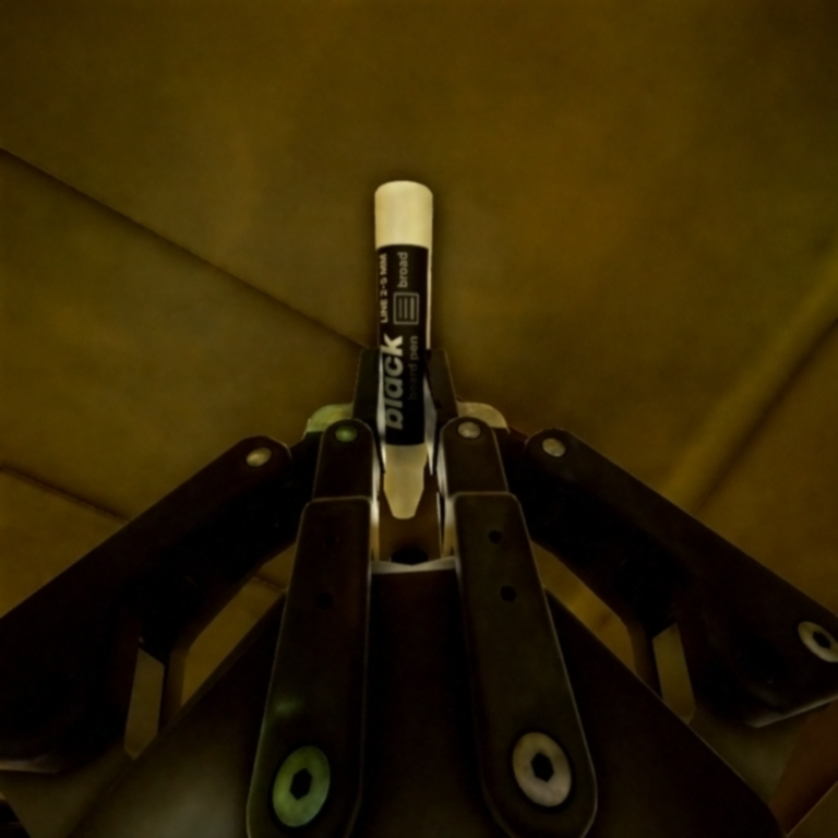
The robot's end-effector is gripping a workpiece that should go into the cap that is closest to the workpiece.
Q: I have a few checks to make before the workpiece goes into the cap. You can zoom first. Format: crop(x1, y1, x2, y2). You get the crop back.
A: crop(280, 400, 510, 630)
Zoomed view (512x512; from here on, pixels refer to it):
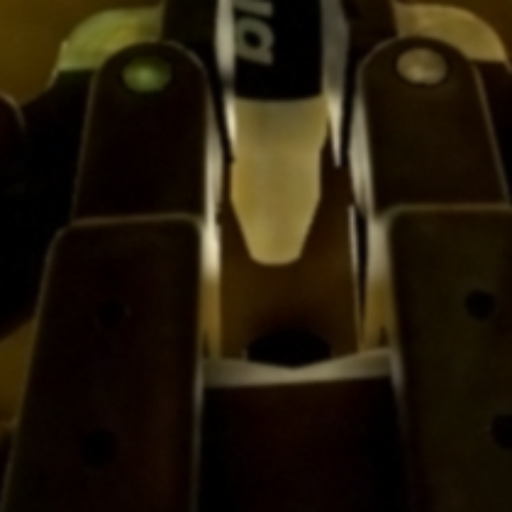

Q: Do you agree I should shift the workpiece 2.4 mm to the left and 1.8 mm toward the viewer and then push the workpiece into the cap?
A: No. That move goes the wrong way. Shift the workpiece 2.4 mm to the right and 1.8 mm toward the viewer. Then slide it straight in.

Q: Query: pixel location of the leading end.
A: (275, 253)

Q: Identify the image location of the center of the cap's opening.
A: (289, 353)

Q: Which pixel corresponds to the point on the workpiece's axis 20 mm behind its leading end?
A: (275, 139)

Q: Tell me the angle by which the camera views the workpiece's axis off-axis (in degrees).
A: 65

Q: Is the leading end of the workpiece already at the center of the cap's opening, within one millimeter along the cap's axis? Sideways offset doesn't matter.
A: No

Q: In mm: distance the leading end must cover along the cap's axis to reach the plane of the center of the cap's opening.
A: 17.4 mm

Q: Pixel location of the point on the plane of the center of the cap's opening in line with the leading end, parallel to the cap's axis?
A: (274, 348)

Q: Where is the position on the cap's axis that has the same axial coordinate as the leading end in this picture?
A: (289, 258)
